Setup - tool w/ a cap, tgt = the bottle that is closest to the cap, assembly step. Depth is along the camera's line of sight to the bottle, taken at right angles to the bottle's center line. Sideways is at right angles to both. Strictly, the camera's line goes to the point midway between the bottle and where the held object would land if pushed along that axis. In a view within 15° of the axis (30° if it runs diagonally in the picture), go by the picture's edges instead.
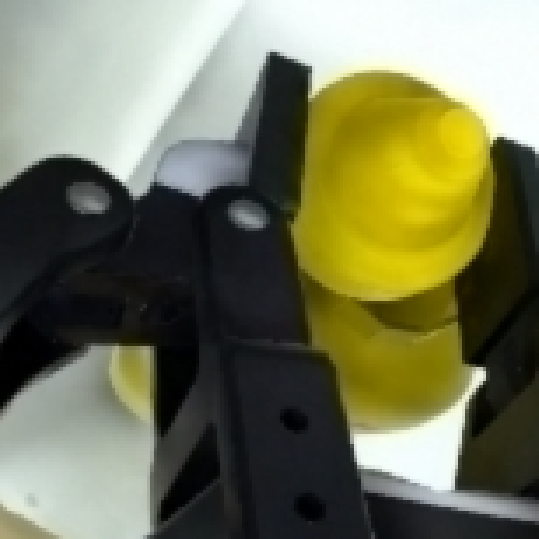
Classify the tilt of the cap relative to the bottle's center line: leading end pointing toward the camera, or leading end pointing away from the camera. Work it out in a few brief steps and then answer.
Leading end at [371, 193]
30 mm back along its center line: [446, 143]
If it were straight, that would be at [453, 111]
The difference has a component of 23.8 px toward the camera
At about 5.14 px/mm, that's 23.8 / 5.14 = 4.6 mm
Its tail end leans asin(4.6 / 30) = 9° that way, so its leading end points away from the camera
Answer: Away

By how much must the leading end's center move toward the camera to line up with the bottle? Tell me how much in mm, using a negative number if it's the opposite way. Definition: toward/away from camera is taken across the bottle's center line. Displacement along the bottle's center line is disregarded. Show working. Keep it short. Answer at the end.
Leading end at [371, 193], bottle at [410, 253]
Gap along the axis ≈ 11.8 mm
Pushed straight on, it lands at [346, 218]
Its miss has a component of 25.0 px toward the camera
Scale that way ≈ 4.42 px/mm
Offset = 25.0 / 4.42 = 5.7 mm
Answer: -5.7

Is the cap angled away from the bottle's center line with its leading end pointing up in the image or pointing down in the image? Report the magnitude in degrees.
Up, 6°
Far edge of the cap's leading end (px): [443, 135]
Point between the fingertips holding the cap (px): [385, 137]
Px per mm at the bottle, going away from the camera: 4.3
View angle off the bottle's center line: 34°
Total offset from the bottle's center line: 14.1 mm
